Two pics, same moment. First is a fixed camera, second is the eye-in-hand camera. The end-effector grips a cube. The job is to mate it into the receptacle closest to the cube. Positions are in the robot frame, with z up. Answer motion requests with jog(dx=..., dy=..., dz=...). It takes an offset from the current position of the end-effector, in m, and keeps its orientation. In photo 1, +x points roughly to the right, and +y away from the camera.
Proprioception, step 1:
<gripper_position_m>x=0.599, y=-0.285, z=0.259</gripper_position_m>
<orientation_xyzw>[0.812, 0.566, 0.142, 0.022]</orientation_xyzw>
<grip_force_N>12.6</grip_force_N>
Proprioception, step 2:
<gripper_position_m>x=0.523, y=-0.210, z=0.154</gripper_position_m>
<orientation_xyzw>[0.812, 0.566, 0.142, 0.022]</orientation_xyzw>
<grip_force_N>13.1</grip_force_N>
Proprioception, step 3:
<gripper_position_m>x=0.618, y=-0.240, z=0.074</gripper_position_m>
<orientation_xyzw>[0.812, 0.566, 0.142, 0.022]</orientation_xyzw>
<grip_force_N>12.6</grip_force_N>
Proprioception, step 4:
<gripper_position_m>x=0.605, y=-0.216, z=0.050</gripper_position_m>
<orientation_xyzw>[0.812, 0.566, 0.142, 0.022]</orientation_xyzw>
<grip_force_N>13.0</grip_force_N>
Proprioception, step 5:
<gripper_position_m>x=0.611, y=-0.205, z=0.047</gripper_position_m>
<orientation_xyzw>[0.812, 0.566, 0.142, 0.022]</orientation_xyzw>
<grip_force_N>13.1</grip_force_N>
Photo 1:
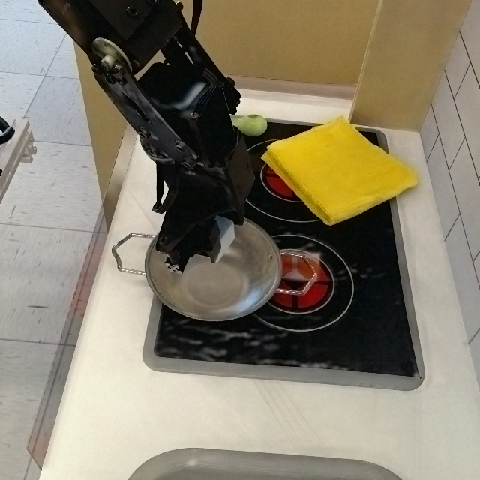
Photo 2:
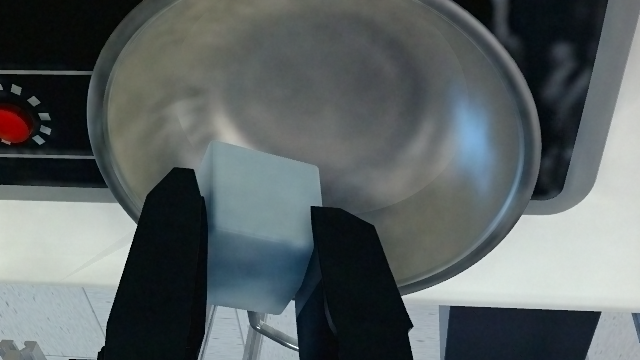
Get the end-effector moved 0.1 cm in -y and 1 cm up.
jog(dx=0.000, dy=-0.001, dz=0.010)

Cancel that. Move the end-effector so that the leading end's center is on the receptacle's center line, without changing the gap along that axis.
jog(dx=0.002, dy=-0.013, dz=0.000)
